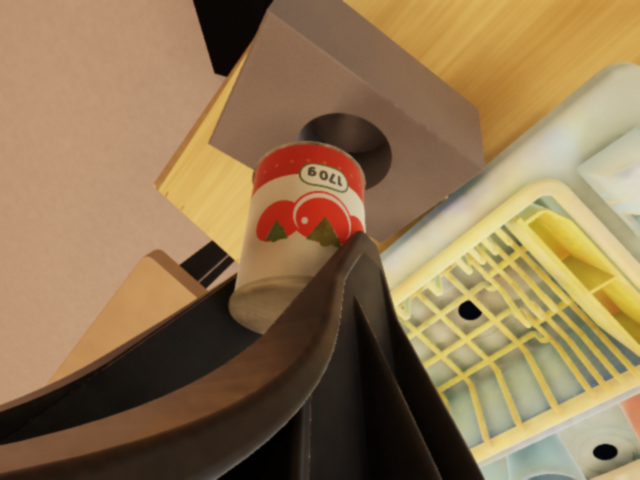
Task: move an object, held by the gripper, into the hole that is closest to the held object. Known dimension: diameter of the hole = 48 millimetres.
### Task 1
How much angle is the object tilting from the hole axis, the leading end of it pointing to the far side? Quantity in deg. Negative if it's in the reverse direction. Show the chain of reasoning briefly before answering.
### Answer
Leading end at (308, 185)
30 mm back along its center line: (305, 245)
If it were straight, that would be at (291, 241)
The difference has a component of 1.3 px to the far side
At about 1.61 px/mm, that's 1.3 / 1.61 = 0.8 mm
Its back end leans asin(0.8 / 30) = 2° that way, so its leading end points to the near side
So: -2

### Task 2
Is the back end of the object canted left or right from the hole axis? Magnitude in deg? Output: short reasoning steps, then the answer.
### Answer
Leading end at (308, 185)
30 mm back along its center line: (305, 245)
If it were straight, that would be at (291, 241)
The difference has a component of 14.7 px right
At about 2.73 px/mm, that's 14.7 / 2.73 = 5.4 mm
Its back end leans asin(5.4 / 30) = 10° that way, so its leading end points left
So: right, 10°

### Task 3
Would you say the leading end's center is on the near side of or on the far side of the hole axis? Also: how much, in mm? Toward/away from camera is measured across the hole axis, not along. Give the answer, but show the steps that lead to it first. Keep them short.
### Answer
Leading end at (308, 185), hole at (342, 156)
Gap along the axis ≈ 34.3 mm
Pushed straight in, it lands at (324, 136)
Its miss has a component of 14.7 px to the near side
Scale that way ≈ 1.68 px/mm
Offset = 14.7 / 1.68 = 8.8 mm
So: near side, 8.8 mm

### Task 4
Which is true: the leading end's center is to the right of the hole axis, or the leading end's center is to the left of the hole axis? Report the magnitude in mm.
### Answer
left, 10.9 mm

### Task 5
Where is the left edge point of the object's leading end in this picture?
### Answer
(252, 177)

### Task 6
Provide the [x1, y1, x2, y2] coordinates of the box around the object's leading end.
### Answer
[252, 141, 365, 220]

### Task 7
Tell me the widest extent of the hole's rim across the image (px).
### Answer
98 px

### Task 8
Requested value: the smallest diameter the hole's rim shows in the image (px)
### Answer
78 px

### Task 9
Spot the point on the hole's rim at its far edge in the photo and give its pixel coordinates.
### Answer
(331, 190)

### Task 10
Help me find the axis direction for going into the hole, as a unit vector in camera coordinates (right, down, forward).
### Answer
[0.20, -0.77, 0.61]

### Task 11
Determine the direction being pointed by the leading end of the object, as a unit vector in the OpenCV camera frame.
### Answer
[0.03, -0.82, 0.57]

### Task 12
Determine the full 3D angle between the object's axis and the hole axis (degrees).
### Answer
10°
